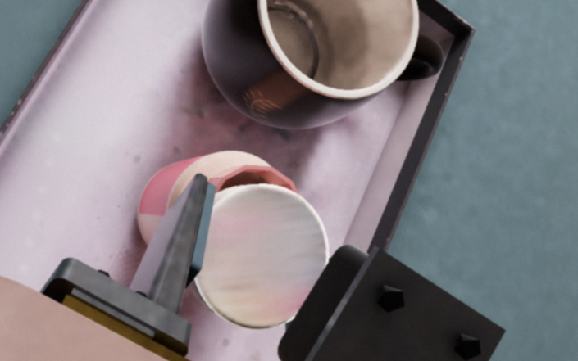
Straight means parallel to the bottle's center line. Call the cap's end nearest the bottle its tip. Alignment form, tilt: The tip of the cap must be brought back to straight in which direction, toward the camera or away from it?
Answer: The tip must be brought back 2° toward the camera.

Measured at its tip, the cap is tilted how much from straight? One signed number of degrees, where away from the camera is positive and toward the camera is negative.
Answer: +2°

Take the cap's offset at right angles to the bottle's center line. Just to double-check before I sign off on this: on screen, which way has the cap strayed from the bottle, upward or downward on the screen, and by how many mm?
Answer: Downward, 11.1 mm

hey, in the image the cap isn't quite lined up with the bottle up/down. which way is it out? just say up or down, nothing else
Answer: down

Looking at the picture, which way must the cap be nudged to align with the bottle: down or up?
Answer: Up

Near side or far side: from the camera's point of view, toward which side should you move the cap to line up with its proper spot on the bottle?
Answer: Far side
